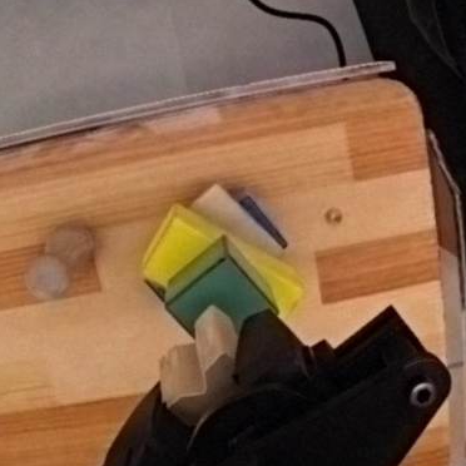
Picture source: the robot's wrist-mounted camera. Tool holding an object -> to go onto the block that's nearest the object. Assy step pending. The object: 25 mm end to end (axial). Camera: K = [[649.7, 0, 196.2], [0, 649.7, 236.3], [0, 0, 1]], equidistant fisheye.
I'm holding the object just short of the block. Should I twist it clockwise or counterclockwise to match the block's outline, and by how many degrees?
Clockwise, 9 degrees.
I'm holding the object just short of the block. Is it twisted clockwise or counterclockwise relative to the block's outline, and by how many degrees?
Counterclockwise, 9 degrees.
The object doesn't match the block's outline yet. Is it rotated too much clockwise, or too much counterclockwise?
It's rotated too much counterclockwise.
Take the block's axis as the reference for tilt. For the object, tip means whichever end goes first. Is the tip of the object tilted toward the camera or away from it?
toward
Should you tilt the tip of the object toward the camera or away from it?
away
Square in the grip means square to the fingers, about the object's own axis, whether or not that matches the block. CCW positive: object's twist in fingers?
+9°
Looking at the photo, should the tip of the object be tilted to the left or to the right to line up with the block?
To the right.
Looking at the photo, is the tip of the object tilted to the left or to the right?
To the left.
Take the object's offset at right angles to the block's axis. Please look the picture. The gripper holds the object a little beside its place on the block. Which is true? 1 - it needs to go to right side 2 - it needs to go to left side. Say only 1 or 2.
1
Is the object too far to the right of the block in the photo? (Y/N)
N
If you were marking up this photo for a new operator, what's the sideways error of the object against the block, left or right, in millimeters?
Left, 3 mm
